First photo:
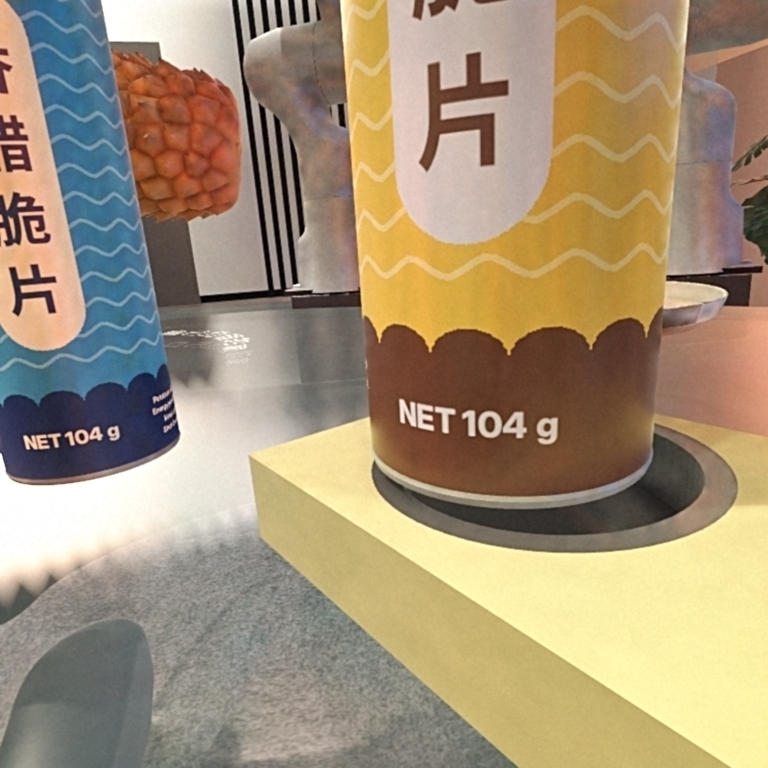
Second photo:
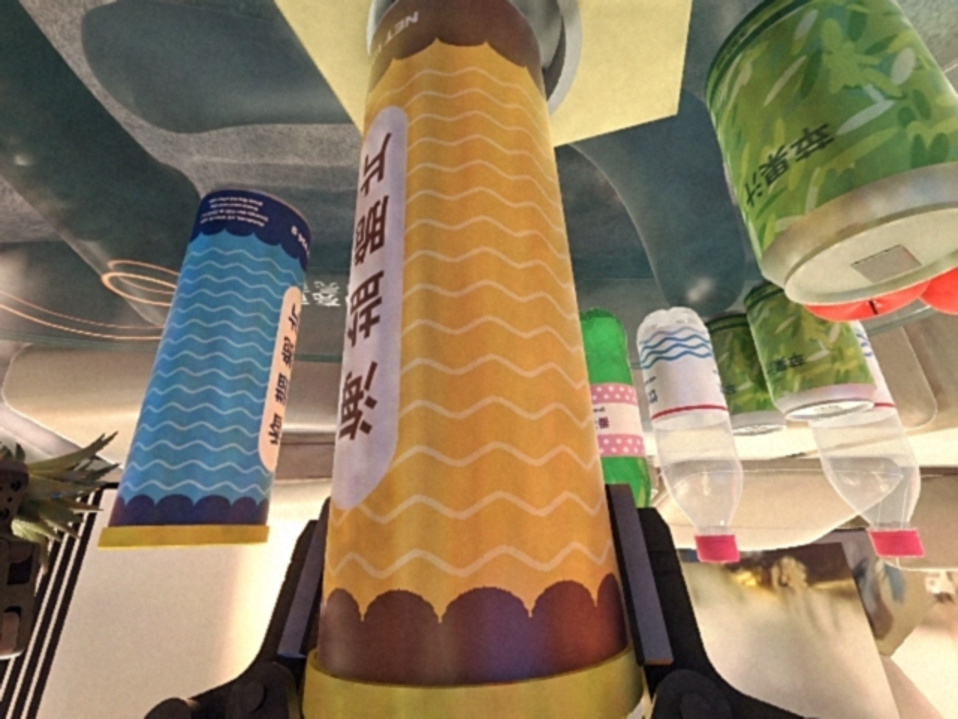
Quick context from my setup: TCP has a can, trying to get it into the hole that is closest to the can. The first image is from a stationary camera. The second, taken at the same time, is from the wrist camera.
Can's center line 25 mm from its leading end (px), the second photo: [457, 122]

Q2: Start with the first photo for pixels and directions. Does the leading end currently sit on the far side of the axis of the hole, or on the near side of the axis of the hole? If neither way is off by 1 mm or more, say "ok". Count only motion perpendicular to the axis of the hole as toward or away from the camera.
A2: Far side

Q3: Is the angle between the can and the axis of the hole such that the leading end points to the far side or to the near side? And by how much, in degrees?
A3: 1° to the far side

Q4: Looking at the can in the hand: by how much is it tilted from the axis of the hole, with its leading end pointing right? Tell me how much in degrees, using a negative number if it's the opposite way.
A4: -1
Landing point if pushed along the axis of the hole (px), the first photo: [504, 451]
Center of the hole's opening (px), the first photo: [539, 458]
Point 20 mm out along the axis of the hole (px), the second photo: [476, 97]
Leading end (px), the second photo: [455, 78]
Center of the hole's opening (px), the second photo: [475, 62]
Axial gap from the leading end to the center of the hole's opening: 2 mm
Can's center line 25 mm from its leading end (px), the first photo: [504, 347]
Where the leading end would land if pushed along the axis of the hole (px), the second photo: [455, 75]
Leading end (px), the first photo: [504, 443]
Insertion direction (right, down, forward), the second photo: [-0.02, -0.93, 0.38]
